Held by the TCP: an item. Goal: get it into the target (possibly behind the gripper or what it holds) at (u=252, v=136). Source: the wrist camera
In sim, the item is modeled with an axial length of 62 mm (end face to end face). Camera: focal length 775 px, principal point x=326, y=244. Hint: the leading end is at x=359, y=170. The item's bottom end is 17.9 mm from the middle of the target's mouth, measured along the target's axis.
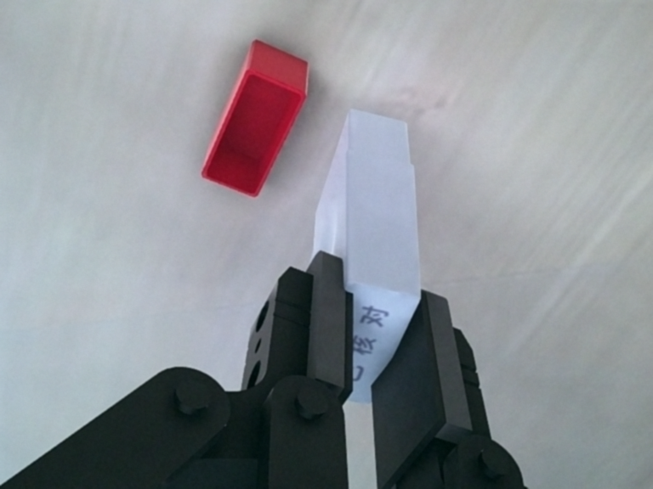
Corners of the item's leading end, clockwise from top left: x=349, y=107, x=407, y=122, x=367, y=226, x=315, y=214
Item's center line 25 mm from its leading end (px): x=359, y=231
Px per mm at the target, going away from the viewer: 3.2
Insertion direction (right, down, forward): [0.01, -0.58, 0.81]
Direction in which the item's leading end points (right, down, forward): [0.03, -0.64, 0.77]
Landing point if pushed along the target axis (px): x=357, y=138
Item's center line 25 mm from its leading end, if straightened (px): x=361, y=225

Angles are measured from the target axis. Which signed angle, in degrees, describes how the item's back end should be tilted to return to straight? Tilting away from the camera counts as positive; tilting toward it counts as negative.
-4°

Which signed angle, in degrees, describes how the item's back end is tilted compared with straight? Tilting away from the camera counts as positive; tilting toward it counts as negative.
+4°

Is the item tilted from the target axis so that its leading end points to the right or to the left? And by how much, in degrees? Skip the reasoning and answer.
1° right

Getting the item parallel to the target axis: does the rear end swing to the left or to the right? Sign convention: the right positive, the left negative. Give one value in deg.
1

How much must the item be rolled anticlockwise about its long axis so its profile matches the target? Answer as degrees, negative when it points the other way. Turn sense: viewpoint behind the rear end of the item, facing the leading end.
-10

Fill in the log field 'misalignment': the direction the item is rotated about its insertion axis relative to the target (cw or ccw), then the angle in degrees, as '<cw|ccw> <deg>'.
ccw 10

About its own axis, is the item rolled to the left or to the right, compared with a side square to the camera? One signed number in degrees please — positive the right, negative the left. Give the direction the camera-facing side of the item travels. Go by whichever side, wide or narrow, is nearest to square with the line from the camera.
16

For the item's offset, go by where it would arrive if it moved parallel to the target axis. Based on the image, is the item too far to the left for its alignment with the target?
No

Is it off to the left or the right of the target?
right

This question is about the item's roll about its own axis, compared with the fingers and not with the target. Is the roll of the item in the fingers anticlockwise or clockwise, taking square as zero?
Anticlockwise
